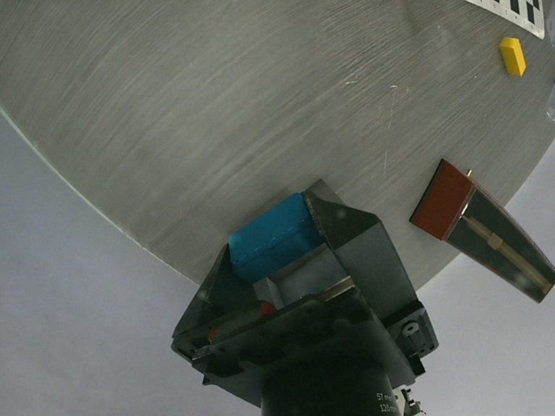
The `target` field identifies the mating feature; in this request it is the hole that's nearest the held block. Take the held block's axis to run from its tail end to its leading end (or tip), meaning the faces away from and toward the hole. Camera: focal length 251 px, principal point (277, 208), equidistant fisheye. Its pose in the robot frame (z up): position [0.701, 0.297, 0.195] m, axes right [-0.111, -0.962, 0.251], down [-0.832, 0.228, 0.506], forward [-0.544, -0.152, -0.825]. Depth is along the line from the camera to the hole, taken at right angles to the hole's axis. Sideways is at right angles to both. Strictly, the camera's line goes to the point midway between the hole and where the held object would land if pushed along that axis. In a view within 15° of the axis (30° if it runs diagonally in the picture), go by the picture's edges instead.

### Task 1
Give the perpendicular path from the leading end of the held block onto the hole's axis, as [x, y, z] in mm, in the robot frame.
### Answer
[1.8, -3.2, 12.6]
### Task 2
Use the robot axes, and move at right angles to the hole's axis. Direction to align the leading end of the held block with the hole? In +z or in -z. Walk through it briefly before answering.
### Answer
Move down in the image ≈ -0.2 mm, along [-0.47, 0.84, 0.27]
Move away from the camera ≈ -13.2 mm, along [-0.13, 0.23, -0.96]
z: -0.2 × 0.27 + -13.2 × -0.96 = 12.6 mm
Final answer: +z
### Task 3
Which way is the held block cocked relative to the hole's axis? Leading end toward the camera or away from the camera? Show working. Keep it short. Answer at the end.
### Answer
Leading end at (284, 246)
20 mm back along its center line: (268, 230)
If it were straight, that would be at (267, 230)
The difference has a component of 1.1 px toward the camera
At about 0.9 px/mm, that's 1.1 / 0.9 = 1.2 mm
Its tail end leans asin(1.2 / 20) = 3° that way, so its leading end points away from the camera
Final answer: away
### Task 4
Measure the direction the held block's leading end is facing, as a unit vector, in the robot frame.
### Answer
[-0.88, -0.47, -0.06]
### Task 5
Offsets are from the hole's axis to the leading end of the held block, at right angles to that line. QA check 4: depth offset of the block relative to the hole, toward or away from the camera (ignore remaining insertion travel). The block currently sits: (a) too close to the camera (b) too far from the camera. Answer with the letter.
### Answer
b
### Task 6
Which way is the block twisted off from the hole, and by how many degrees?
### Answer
Clockwise, 6°
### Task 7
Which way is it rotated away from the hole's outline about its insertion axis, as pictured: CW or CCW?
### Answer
CW
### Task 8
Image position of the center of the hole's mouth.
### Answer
(308, 268)
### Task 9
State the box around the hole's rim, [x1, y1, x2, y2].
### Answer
[265, 225, 359, 312]
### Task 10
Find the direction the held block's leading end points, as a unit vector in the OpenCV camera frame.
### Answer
[0.54, 0.60, 0.60]
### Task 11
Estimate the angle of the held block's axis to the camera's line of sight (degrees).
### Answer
46
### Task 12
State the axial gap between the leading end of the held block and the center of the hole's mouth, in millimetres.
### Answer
19.0
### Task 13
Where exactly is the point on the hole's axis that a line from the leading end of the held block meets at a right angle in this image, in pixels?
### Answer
(294, 255)
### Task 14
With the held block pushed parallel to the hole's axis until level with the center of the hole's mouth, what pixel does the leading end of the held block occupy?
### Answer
(298, 259)
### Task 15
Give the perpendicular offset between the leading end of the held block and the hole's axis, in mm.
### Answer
13.2
